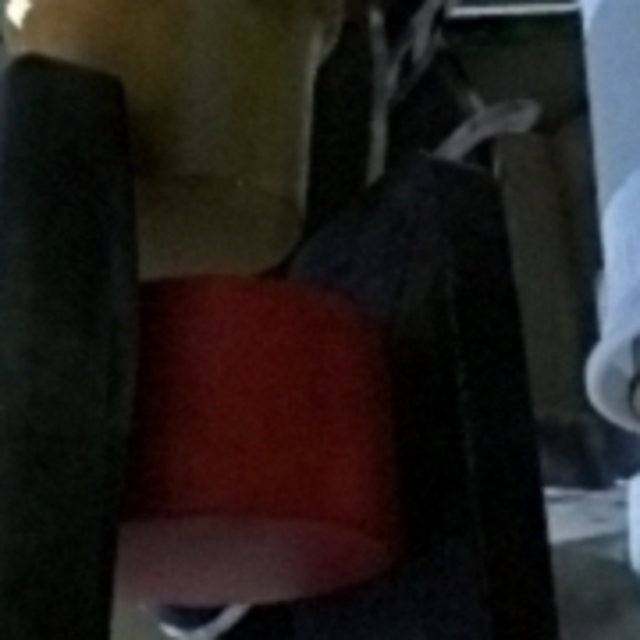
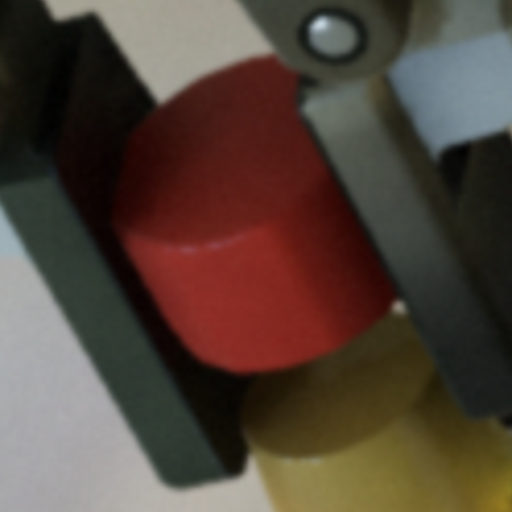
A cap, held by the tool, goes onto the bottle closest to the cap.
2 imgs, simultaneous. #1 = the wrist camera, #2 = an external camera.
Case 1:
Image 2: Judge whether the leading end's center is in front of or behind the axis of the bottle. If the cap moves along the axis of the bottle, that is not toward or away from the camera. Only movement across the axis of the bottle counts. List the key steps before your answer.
Image 2: leading end at (304, 274), bottle at (338, 383)
Image 1: leading end at (203, 351), bottle at (174, 237)
Let g be the gap along the axis, d the offset away from image 2's camera, and s the offset to the right in image 2
s ≈ 1.9 mm
In image 2 it looks 9.4 mm out along the axis: 0.81 g + 0.59 d = 9.4
In image 1 it looks 7.5 mm out along the axis: 0.89 g - 0.45 d - 0.02 s = 7.5
Solving: g = 9.8 mm, d = 2.5 mm
So: Behind
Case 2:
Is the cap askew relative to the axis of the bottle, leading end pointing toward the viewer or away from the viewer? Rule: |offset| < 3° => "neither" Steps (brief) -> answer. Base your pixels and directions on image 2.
If it were straight, the cap would be seen about 55° from end-on
It's seen about 56° from end-on
Its back end leans 56 - 55 = 1° away from the viewer, so its leading end points toward the viewer
So: neither
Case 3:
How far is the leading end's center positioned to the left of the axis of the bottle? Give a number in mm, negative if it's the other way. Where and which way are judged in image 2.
-1.9
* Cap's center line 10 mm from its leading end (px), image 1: (206, 496)
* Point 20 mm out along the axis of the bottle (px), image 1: (178, 512)
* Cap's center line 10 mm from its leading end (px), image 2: (256, 187)
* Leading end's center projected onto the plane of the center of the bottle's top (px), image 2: (350, 357)
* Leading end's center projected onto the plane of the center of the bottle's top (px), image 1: (200, 219)
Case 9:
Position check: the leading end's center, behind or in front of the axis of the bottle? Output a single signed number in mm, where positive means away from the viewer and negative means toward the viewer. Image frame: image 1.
-2.6
